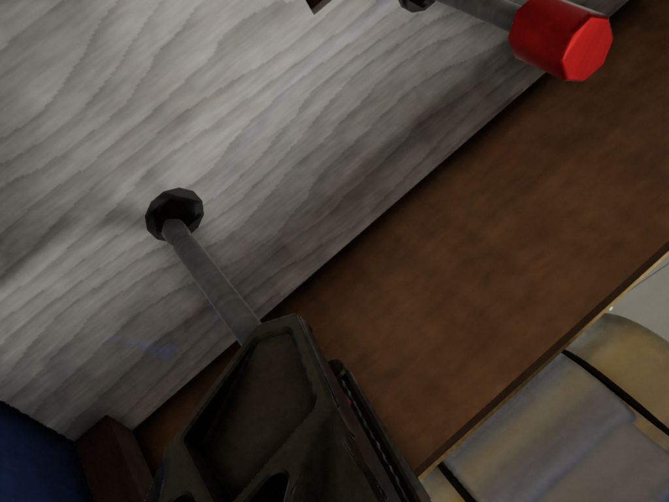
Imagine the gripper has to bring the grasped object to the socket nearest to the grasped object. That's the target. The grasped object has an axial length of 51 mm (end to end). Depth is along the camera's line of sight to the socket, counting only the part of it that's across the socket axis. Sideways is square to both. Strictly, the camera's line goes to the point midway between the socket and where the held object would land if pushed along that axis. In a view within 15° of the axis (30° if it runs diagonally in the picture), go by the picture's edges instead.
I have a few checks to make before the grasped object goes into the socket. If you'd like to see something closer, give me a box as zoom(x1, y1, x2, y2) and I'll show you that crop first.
zoom(80, 170, 240, 330)
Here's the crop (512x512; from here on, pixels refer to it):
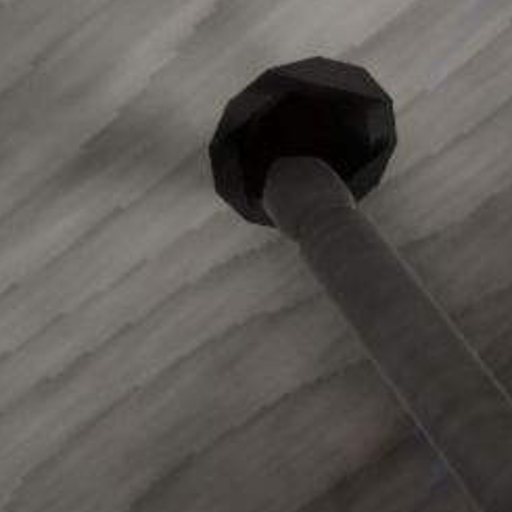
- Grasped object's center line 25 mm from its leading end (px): (476, 428)

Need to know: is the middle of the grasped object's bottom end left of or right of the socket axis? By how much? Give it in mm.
Left, 2 mm
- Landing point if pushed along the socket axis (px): (276, 159)

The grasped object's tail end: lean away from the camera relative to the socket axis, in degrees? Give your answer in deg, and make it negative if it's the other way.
0

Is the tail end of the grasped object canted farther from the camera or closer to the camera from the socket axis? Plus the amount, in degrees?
0°
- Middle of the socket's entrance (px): (305, 145)
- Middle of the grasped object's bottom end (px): (283, 168)

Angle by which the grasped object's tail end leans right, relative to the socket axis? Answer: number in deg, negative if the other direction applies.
1
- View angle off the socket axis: 34°
